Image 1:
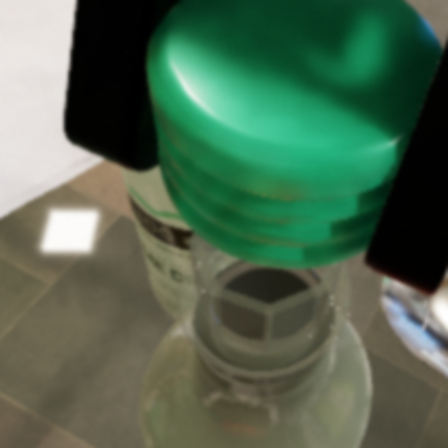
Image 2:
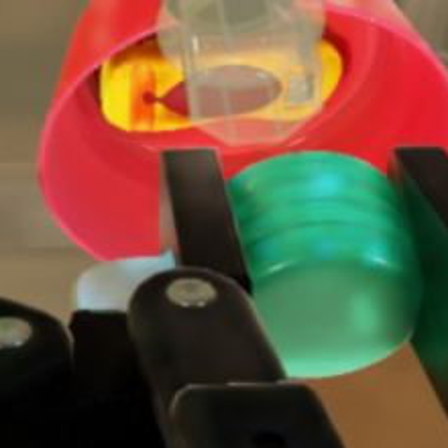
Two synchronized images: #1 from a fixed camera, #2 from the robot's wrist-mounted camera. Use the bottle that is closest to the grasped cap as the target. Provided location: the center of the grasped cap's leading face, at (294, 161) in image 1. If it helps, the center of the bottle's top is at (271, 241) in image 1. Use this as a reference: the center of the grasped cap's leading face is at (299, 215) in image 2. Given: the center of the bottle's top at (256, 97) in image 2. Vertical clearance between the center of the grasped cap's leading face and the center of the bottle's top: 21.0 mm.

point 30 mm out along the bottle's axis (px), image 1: (281, 89)
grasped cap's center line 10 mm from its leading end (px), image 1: (301, 98)
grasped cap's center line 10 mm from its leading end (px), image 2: (313, 276)
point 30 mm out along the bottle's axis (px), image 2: (292, 266)
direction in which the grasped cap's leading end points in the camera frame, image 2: [-0.03, -0.64, 0.77]
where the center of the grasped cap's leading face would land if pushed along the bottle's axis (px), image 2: (273, 101)
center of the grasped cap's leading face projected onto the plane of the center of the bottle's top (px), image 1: (284, 254)

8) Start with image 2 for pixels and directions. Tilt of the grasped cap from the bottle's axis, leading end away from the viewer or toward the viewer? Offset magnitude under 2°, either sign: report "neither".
neither

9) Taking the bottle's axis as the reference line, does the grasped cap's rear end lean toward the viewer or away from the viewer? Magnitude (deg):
toward, 1°

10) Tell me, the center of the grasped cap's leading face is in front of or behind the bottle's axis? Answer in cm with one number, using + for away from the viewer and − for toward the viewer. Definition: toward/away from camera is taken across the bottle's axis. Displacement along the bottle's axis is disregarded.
+0.15

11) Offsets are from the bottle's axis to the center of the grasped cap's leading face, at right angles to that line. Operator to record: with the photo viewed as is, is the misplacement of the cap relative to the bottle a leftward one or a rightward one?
Rightward

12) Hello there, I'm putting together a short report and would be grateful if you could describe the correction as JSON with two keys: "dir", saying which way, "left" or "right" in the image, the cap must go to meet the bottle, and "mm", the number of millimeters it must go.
{"dir": "left", "mm": 2.2}
